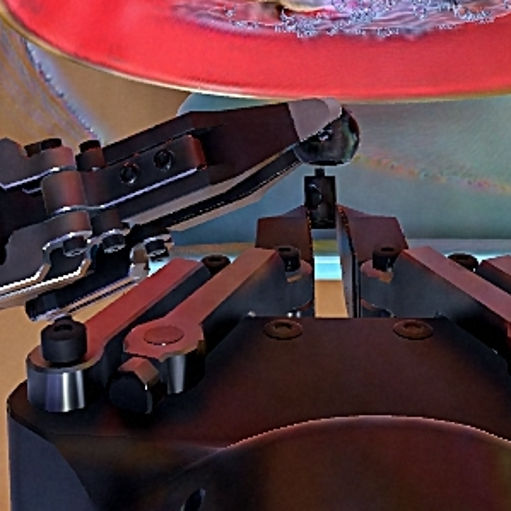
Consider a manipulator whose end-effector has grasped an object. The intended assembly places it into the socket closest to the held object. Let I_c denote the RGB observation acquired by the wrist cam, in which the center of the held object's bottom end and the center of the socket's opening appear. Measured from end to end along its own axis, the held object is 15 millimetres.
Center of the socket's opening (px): [326, 163]
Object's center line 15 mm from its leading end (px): [321, 227]
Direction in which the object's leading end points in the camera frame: [-0.01, -0.98, 0.20]
